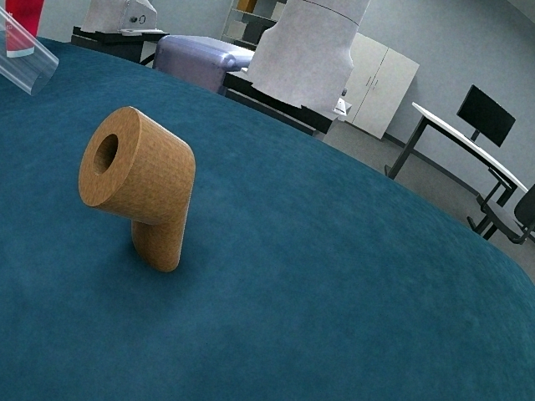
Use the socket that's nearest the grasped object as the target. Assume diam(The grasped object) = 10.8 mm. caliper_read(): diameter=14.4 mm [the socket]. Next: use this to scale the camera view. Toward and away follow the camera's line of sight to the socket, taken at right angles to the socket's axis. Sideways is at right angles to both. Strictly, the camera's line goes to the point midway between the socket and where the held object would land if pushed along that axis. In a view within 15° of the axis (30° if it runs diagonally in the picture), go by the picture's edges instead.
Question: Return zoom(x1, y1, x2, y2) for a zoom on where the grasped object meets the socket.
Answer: zoom(0, 0, 270, 270)
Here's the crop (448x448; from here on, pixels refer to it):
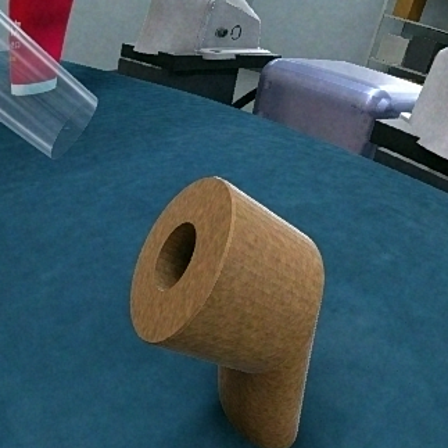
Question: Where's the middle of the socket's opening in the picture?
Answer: [174, 255]
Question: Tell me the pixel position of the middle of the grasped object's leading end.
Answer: [73, 127]
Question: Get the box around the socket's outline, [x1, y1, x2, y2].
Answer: [154, 222, 196, 290]
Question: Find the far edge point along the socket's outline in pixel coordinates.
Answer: [161, 247]
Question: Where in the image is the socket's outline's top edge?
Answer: [191, 222]
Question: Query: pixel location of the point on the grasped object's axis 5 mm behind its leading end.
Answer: [50, 109]
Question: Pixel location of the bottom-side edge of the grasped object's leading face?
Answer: [52, 159]
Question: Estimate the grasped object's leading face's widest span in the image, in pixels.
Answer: 75
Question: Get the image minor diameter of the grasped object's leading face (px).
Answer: 19
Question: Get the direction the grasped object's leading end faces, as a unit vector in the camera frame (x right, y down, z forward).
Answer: [0.21, 0.27, 0.94]
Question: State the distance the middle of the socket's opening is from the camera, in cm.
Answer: 9.3 cm
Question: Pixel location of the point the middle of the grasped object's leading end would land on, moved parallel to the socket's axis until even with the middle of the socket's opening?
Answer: [218, 215]
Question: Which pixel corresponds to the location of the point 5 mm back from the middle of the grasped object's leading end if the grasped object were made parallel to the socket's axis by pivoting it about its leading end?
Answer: [47, 111]
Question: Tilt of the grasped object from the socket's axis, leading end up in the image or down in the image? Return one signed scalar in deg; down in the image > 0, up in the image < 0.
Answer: 5
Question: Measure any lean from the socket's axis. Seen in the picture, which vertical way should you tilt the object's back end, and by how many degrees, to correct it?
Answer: Down, 5°
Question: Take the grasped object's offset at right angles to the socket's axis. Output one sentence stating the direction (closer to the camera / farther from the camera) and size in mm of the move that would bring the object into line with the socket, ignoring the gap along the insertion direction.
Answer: Move it 8.7 mm farther from the camera.
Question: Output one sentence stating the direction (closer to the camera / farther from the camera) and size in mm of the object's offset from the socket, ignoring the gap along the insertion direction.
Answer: The object is 8.7 mm closer to the camera.
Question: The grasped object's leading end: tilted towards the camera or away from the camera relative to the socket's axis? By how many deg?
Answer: 10° away
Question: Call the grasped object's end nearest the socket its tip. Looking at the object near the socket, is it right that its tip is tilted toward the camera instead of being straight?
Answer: No
